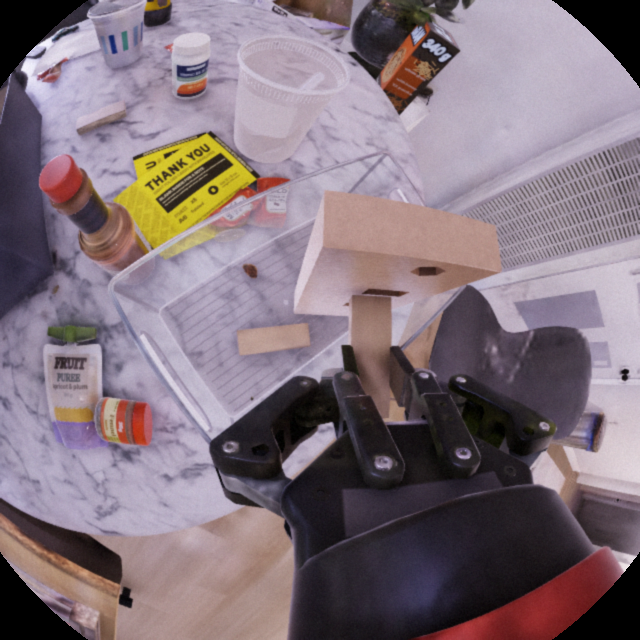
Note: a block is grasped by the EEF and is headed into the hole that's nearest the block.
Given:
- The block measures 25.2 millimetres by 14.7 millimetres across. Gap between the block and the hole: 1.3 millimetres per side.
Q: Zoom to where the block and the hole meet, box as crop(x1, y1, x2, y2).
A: crop(250, 260, 420, 430)
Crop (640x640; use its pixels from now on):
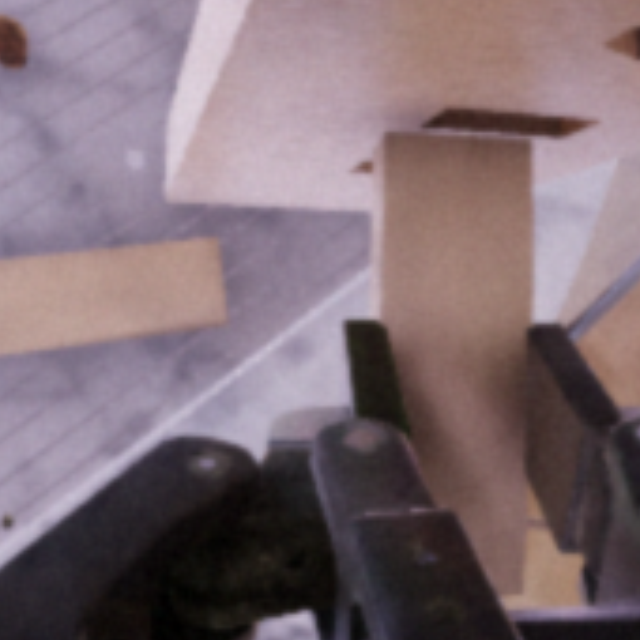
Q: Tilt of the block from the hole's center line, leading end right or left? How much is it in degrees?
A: 0°
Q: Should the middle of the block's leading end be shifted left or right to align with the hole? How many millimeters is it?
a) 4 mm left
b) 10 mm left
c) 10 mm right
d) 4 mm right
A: c
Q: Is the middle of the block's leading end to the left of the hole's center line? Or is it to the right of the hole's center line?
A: Left
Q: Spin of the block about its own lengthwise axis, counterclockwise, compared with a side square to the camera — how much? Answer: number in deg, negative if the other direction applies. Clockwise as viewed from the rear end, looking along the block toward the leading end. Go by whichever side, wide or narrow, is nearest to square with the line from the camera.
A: -12
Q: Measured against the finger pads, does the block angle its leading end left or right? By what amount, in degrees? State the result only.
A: Right, 1°
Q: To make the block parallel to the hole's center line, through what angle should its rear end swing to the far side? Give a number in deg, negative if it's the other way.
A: 2
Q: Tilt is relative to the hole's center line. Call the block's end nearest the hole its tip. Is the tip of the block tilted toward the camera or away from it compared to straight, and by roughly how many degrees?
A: Away from the camera, 2°
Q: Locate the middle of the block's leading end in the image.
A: [450, 144]
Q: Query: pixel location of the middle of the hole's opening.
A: [509, 123]
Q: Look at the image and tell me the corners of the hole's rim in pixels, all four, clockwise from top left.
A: [417, 127], [449, 107], [604, 120], [561, 138]
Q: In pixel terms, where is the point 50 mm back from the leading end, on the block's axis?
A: [446, 439]
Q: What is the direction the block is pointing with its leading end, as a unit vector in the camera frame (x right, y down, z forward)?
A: [0.03, -0.99, 0.14]
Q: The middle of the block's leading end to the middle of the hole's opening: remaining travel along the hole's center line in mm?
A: 4 mm
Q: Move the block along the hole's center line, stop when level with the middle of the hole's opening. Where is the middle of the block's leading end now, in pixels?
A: [450, 123]
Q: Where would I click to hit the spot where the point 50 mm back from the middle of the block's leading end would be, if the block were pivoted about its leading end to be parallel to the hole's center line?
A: [444, 438]
